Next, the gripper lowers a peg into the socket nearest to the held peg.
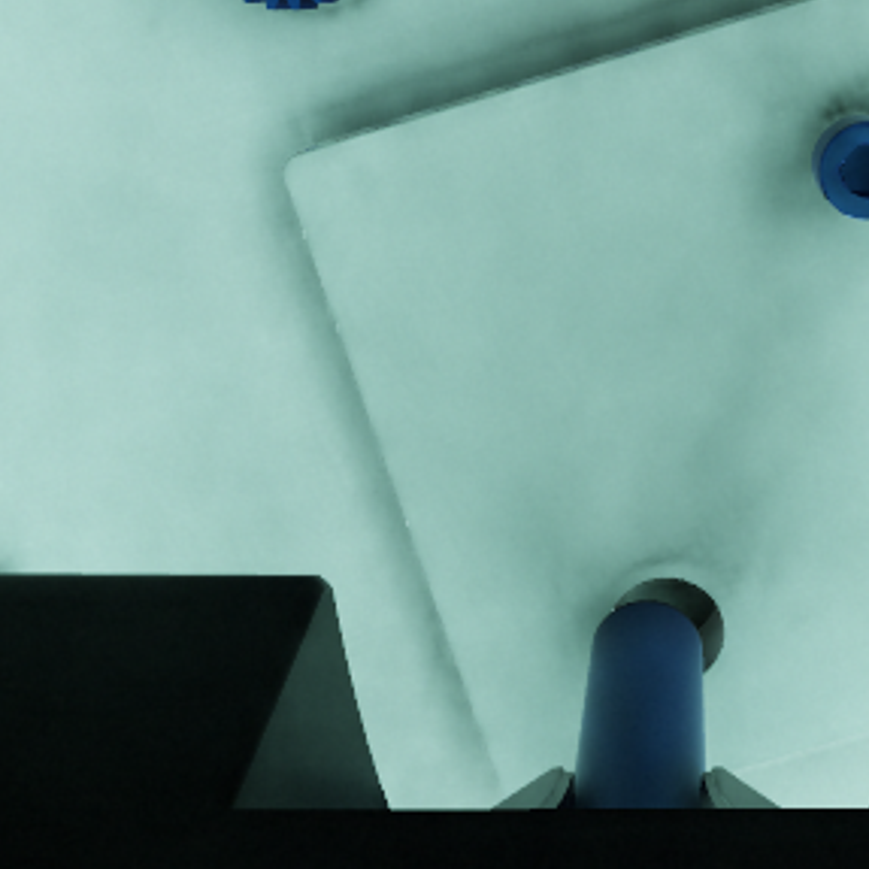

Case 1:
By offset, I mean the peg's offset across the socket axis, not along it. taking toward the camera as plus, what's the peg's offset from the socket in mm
-1.8 mm

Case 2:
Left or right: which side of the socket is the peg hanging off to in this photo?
left

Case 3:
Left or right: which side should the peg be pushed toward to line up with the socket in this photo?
right

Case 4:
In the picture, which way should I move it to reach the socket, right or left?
right
